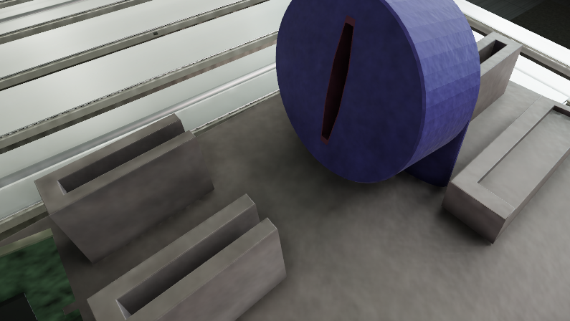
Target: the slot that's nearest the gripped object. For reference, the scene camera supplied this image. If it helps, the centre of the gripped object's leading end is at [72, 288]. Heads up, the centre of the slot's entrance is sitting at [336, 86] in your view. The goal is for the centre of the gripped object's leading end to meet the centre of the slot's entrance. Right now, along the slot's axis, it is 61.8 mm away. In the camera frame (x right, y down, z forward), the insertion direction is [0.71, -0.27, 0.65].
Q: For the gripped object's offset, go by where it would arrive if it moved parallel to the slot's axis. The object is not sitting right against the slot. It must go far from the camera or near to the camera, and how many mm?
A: Near to the camera, by 15.2 mm.

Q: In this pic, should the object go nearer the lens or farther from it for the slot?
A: Nearer

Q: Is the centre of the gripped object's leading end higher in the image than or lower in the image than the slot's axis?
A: Lower

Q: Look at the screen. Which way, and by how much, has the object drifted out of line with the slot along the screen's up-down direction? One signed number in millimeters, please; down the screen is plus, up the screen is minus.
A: +18.3 mm

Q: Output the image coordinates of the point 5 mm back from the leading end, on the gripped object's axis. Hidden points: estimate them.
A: [37, 305]

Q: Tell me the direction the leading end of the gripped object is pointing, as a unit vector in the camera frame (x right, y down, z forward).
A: [0.71, -0.27, 0.65]

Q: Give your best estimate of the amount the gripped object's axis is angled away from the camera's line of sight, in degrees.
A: 89

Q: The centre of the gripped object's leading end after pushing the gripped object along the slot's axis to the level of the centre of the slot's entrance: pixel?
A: [328, 163]
